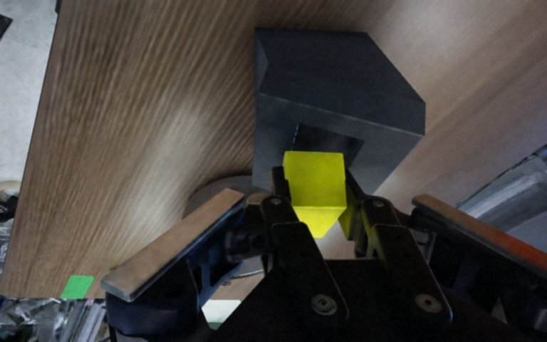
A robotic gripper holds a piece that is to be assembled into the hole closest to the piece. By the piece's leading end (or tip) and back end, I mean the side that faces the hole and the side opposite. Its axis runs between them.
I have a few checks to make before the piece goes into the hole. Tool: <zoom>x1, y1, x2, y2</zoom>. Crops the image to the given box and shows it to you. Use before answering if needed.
<zoom>220, 80, 380, 240</zoom>
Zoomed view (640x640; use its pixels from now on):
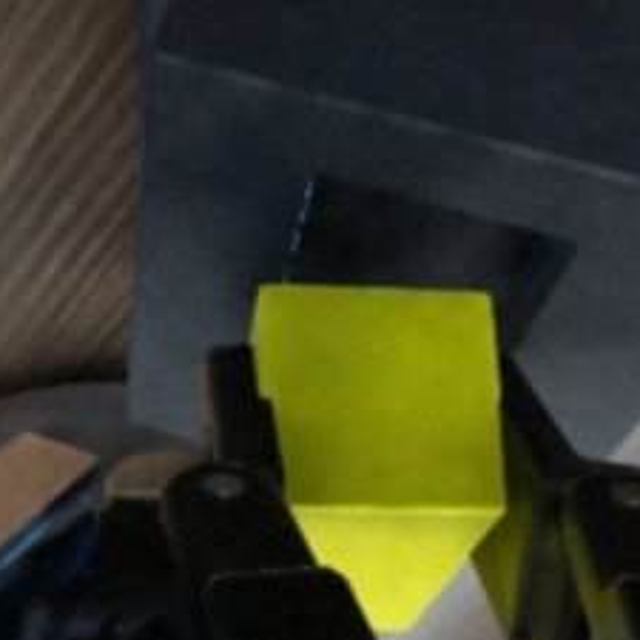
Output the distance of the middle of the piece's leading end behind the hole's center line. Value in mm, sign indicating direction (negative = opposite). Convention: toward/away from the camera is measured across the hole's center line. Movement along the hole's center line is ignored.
0
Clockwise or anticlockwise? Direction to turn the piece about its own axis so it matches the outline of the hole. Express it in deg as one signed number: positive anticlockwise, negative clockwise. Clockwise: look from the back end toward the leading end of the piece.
-1.2
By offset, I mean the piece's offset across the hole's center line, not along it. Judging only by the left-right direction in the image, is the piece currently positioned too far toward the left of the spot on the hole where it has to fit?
Yes
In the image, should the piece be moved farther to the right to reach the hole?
Yes
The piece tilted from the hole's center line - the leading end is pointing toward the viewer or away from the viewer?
Toward
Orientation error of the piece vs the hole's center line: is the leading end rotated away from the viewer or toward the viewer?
Toward
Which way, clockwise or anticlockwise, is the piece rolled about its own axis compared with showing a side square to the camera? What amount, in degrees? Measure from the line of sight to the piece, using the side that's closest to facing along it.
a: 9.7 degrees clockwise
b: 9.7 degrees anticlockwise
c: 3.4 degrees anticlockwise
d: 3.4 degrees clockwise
a
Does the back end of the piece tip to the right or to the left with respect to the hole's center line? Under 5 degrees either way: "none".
Right
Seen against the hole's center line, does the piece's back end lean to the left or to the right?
Right
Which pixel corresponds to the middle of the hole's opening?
(392, 333)
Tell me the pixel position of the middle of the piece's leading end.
(339, 383)
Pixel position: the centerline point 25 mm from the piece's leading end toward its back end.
(347, 549)
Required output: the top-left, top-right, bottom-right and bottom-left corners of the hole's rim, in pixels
(313, 172), (582, 242), (451, 454), (253, 400)
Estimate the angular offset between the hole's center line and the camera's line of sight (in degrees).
58.3 degrees
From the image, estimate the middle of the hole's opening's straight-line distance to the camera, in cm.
19.4 cm
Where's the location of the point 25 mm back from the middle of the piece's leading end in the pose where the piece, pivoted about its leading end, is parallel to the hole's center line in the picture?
(303, 539)
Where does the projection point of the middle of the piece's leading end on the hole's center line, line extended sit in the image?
(380, 391)
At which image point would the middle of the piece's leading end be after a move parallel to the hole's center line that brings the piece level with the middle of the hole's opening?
(353, 326)
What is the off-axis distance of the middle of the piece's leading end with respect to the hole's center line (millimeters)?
6 mm
